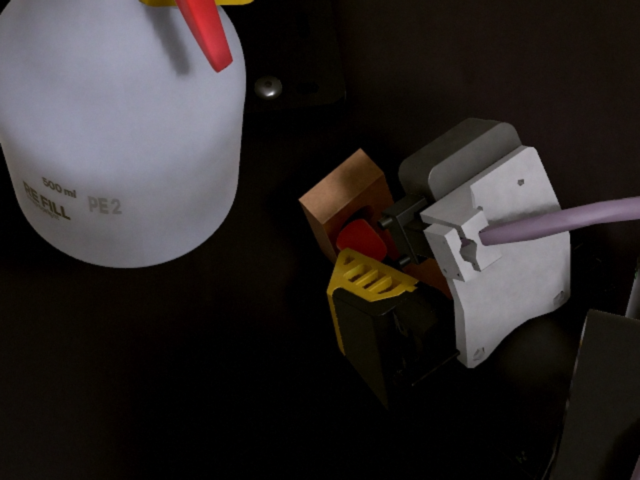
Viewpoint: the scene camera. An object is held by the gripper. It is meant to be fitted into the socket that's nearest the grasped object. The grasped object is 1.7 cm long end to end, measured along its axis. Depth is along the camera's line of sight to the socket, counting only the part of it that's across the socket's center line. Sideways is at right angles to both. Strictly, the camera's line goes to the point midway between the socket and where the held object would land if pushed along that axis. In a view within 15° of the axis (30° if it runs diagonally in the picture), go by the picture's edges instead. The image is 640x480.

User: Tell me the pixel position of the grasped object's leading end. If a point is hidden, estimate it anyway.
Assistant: (350, 233)

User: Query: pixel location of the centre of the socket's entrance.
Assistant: (356, 222)

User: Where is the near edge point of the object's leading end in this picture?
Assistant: (344, 226)

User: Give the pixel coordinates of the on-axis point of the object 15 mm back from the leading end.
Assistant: (373, 256)

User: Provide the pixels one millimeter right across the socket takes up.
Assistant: 2.4

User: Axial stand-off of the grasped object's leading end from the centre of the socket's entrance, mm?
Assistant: 3.4 mm

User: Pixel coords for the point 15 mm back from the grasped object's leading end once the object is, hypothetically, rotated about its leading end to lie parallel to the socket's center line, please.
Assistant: (373, 257)

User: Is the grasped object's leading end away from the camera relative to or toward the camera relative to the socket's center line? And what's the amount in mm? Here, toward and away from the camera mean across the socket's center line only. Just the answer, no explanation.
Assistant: toward, 4.1 mm

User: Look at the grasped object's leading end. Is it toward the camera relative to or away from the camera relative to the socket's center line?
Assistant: toward

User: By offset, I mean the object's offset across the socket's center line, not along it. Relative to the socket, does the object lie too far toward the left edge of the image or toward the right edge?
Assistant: It lies too far toward the left edge.

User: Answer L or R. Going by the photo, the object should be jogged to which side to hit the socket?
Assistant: R

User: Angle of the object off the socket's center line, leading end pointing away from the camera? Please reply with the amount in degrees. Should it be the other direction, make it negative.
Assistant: 4

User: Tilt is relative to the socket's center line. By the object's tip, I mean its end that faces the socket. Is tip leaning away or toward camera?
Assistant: away
